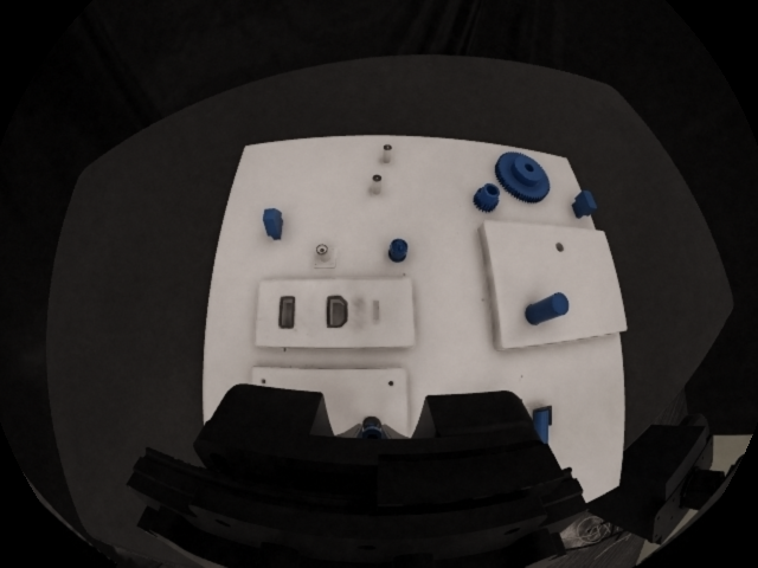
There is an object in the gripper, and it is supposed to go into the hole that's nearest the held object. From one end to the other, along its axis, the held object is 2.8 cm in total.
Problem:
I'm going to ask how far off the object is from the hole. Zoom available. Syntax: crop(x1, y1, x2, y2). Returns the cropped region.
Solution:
crop(310, 370, 430, 490)
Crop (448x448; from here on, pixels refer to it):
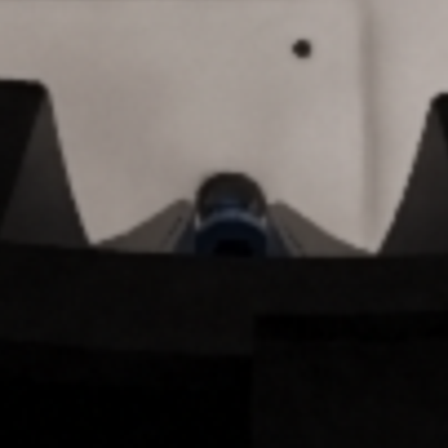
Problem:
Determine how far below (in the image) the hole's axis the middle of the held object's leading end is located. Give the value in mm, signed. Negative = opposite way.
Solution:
1.7
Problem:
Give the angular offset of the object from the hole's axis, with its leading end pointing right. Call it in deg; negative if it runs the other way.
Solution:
1
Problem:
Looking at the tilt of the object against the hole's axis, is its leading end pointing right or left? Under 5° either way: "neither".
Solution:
neither
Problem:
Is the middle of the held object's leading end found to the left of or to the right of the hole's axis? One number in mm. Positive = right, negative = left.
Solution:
0.1
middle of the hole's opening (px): (230, 205)
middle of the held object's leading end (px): (231, 221)
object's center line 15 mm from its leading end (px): (230, 238)
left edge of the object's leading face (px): (207, 220)
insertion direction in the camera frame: [-0.03, 0.30, 0.95]
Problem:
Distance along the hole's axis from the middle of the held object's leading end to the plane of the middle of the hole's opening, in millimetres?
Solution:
Unclear from nearly end-on: probably 0 to 15 mm. A side view would settle it.
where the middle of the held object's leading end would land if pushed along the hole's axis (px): (231, 214)
